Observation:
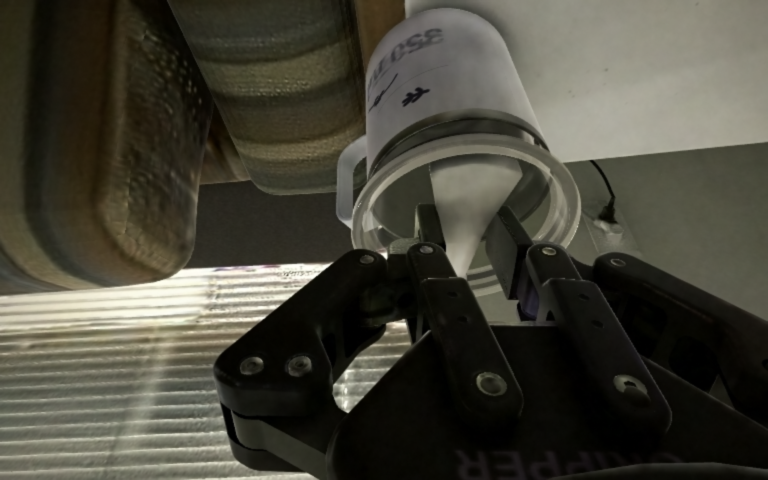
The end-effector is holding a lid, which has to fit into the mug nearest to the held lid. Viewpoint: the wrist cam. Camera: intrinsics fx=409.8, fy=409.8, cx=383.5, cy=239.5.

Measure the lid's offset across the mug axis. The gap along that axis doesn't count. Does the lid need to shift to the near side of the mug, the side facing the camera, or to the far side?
far
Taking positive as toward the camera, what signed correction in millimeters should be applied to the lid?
-13.8 mm
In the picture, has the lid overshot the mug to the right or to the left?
It has overshot to the left.
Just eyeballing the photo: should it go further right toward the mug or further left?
It should go further right.
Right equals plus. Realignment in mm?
1.6 mm
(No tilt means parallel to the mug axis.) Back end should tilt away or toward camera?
away
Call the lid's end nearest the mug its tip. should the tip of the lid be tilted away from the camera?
no
